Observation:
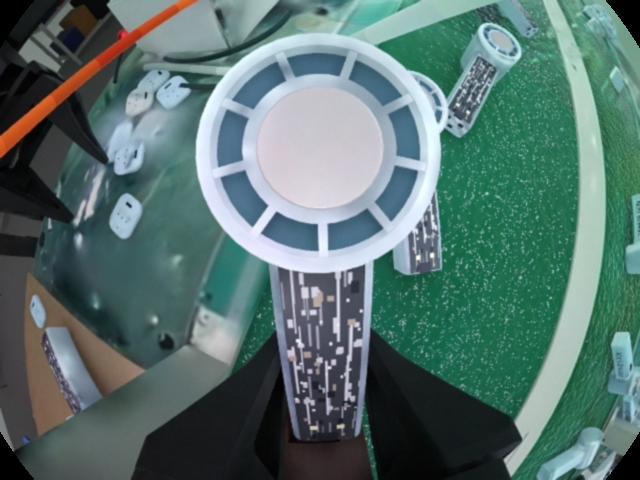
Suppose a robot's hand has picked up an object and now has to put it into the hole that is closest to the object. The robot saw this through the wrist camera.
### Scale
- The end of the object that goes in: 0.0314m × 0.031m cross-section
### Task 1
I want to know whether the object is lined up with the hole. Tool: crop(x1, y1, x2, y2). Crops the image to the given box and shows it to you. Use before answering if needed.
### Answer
crop(160, 160, 480, 480)
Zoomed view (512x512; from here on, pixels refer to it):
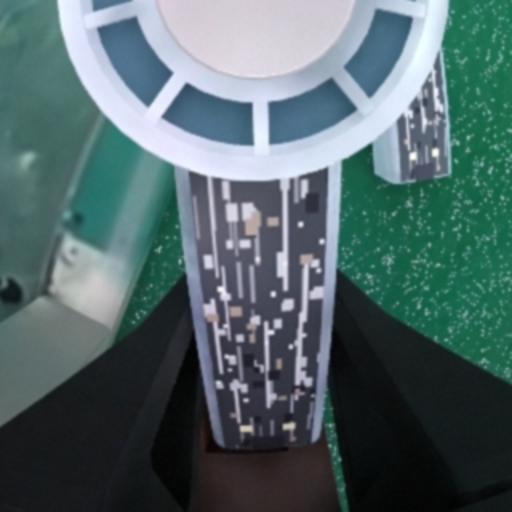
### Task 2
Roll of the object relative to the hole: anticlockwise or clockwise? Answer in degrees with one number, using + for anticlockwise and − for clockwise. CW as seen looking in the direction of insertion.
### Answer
-0.1
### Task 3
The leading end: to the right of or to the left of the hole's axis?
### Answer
Right
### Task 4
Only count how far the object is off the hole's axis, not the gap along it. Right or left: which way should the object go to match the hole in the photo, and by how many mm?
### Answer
Left, 6.6 mm
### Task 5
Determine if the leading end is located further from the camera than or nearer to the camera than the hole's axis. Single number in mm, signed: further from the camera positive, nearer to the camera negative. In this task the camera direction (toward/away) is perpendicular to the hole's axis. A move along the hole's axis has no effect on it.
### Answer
-1.8
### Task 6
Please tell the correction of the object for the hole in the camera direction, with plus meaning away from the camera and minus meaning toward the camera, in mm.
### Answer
+1.8 mm
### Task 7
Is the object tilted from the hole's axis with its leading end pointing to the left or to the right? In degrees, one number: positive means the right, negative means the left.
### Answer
1.5
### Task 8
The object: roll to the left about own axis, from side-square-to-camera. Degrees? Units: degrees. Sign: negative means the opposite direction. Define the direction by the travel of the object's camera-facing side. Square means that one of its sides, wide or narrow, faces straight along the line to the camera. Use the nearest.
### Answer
-1.2
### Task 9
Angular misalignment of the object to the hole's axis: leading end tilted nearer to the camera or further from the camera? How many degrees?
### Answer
1.7 degrees further
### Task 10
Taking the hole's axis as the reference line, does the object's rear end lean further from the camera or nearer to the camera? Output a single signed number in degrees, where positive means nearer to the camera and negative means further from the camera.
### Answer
1.7
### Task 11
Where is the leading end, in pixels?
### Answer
(265, 409)
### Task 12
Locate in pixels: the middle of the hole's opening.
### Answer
(244, 414)
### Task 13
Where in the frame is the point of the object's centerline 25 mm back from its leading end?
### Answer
(263, 357)
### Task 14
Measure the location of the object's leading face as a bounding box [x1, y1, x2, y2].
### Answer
[213, 371, 323, 450]
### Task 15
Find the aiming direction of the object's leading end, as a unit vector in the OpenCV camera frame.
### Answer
[0.03, 0.97, 0.24]
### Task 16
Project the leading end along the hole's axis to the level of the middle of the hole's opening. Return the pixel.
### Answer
(265, 417)
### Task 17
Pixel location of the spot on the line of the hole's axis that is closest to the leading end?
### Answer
(244, 405)
